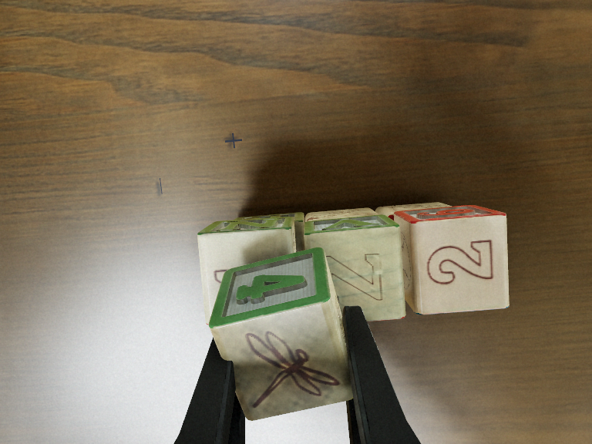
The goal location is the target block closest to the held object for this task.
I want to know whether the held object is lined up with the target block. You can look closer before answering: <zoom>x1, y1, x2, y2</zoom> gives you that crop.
<zoom>130, 154, 420, 444</zoom>
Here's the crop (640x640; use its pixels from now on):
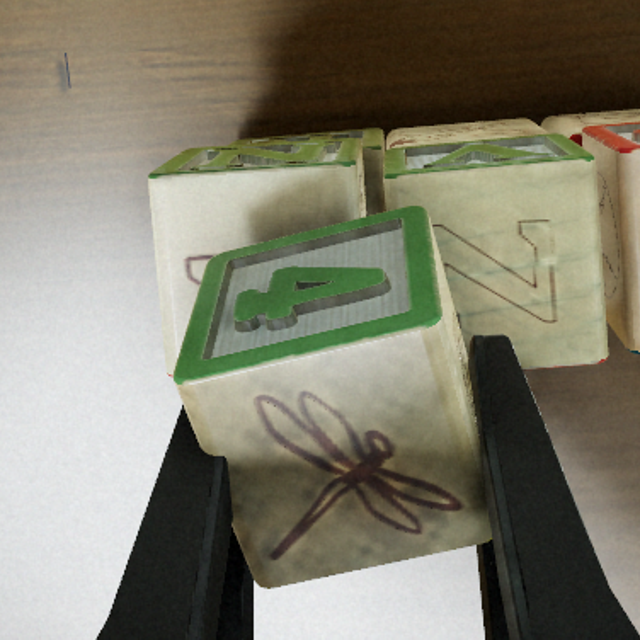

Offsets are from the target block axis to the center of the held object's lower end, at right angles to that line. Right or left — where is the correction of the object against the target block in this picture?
Left

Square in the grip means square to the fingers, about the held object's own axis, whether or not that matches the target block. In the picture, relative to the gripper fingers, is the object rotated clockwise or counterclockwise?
It's rotated counterclockwise.

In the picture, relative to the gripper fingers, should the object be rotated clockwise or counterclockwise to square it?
It should be rotated clockwise.

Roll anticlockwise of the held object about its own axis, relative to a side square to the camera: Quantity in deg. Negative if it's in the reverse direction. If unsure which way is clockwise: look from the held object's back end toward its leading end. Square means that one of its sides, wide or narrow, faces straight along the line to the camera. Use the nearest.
17

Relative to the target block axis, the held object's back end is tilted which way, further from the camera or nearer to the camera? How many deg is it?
further, 13°

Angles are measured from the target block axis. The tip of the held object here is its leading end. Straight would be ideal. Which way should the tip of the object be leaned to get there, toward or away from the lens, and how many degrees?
Away from the lens, 13°

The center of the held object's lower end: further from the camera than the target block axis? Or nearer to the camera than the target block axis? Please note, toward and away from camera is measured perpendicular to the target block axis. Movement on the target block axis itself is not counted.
further

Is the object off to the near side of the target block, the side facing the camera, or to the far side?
far

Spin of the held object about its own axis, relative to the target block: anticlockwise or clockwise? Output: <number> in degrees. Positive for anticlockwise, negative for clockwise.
11

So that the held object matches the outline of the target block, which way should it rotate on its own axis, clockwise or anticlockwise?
clockwise

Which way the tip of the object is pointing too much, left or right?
It points too much to the left.

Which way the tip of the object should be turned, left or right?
It should be turned to the right.

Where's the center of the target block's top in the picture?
[258, 273]

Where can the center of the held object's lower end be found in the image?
[345, 322]

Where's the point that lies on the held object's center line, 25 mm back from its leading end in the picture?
[342, 437]

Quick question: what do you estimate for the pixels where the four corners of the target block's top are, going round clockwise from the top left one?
[146, 173], [352, 160], [367, 370], [166, 381]

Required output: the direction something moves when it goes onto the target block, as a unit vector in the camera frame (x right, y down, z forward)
[0.02, -0.13, 0.99]

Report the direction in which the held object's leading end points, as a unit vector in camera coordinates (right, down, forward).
[0.00, -0.37, 0.93]

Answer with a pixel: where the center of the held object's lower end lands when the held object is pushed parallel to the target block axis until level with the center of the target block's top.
[347, 311]

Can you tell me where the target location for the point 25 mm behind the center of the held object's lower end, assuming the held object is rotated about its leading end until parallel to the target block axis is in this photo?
[336, 388]

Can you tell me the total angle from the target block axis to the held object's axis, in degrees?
14°
